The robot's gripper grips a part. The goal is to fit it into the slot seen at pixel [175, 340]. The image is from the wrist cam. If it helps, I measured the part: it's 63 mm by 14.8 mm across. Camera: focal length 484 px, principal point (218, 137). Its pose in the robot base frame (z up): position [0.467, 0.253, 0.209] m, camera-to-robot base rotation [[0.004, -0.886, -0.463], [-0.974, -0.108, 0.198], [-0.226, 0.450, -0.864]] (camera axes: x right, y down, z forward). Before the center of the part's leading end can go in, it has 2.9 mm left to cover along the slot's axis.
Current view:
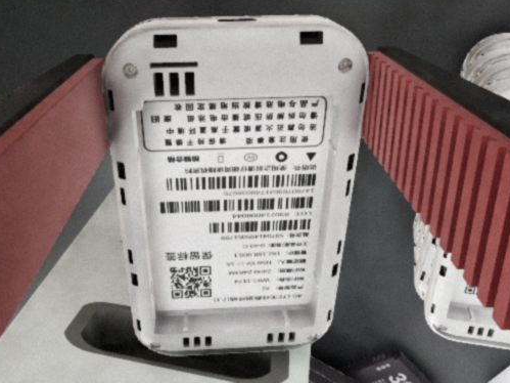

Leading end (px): (232, 342)
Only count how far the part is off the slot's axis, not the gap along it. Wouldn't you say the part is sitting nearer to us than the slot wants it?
Yes
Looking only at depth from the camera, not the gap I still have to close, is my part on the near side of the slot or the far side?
It's on the near side.
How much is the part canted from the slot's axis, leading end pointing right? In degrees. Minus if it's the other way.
1
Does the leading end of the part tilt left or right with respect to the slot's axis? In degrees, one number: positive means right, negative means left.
1
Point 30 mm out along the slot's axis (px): (172, 274)
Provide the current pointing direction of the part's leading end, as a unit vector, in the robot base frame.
[-1.00, 0.00, -0.02]
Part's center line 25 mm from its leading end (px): (233, 288)
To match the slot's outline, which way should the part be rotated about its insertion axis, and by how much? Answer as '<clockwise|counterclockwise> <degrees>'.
clockwise 16
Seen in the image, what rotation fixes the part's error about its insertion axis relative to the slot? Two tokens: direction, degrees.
clockwise 16
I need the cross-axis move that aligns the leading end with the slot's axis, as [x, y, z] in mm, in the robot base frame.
[0.0, 19.6, 1.6]
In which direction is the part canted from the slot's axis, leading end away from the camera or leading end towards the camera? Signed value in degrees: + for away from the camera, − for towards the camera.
1
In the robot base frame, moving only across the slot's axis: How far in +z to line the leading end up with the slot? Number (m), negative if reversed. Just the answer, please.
0.0016
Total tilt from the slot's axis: 1°
